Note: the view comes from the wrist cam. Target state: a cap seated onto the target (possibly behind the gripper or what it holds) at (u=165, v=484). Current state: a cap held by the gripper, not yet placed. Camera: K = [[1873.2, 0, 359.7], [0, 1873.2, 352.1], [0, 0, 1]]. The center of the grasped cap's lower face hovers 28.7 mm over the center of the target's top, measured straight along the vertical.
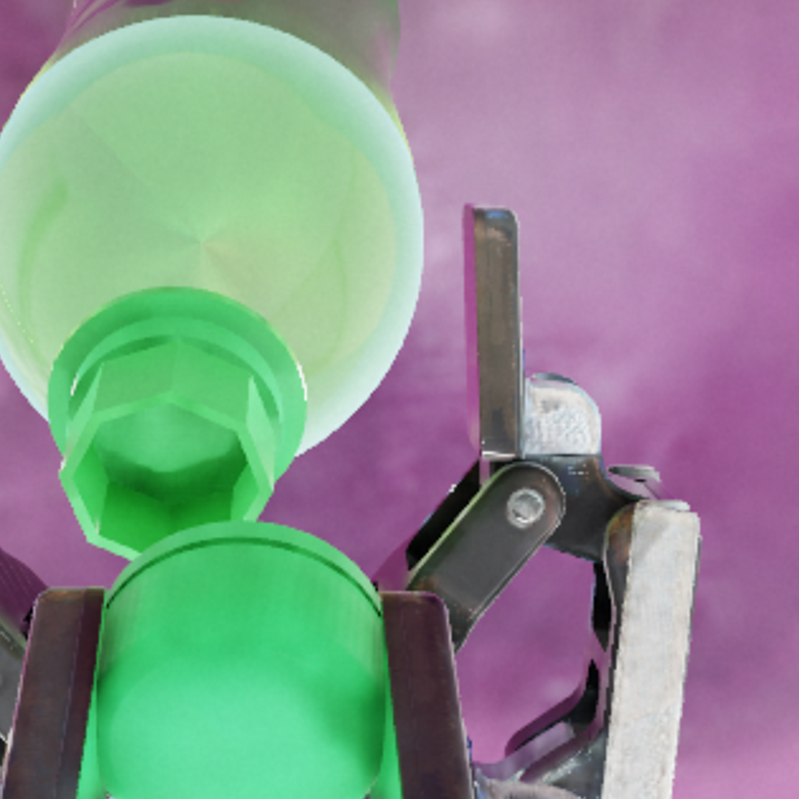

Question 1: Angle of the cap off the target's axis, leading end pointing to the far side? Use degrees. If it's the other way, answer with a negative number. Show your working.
Leading end at (243, 640)
10 mm back along its center line: (239, 704)
If it were straight, that would be at (239, 702)
The difference has a component of 1.7 px to the far side
At about 8.18 px/mm, that's 1.7 / 8.18 = 0.2 mm
Its rear end leans asin(0.2 / 10) = 1° that way, so its leading end points to the near side
Answer: -1
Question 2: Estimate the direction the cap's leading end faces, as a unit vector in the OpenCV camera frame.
[-0.02, -0.49, 0.87]
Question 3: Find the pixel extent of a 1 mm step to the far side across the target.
7.4
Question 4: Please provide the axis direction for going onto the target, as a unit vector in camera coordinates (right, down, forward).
[-0.01, -0.47, 0.88]
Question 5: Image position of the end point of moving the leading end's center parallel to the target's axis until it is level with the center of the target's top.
(253, 489)
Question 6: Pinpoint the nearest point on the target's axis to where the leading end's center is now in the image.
(144, 634)
